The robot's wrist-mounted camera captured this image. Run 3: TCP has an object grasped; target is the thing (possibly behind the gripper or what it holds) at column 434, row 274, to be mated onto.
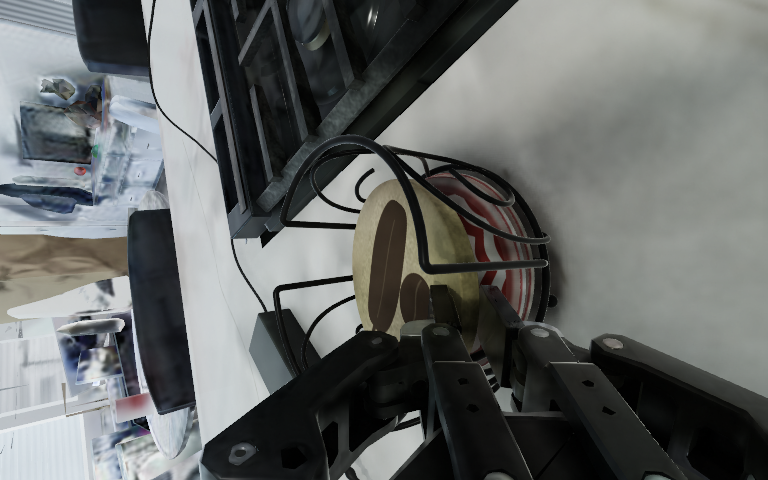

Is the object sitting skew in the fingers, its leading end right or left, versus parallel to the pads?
Right

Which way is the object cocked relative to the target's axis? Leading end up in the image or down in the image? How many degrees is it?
Up, 1 degree

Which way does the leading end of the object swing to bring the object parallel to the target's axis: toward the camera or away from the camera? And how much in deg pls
Away, 11 degrees

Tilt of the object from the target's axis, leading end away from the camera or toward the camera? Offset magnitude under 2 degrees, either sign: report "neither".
Toward
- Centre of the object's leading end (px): (411, 280)
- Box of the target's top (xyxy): [373, 175, 522, 373]
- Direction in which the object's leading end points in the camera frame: [0.87, -0.07, 0.48]
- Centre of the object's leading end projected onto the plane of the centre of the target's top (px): (434, 277)
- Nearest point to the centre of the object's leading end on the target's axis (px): (411, 277)
